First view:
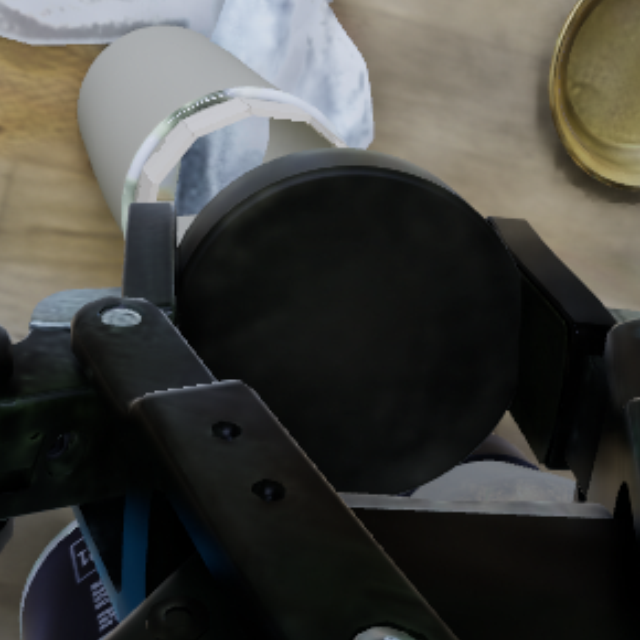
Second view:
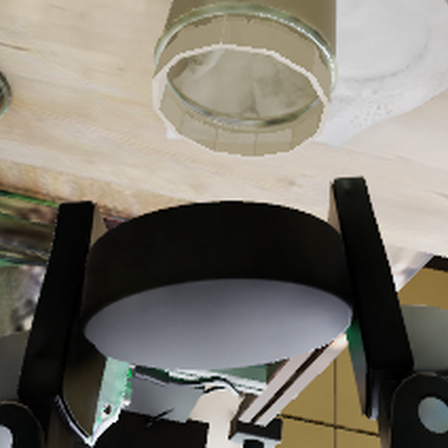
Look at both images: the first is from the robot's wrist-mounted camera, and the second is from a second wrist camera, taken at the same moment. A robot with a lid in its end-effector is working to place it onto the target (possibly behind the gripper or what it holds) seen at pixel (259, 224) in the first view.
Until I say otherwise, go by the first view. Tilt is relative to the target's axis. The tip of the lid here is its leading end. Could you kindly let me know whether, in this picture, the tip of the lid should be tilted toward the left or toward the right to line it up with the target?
The tip should be tilted toward the left.
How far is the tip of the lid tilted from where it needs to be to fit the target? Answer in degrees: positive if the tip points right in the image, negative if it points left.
+10°
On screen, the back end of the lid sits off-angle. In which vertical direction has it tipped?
Up
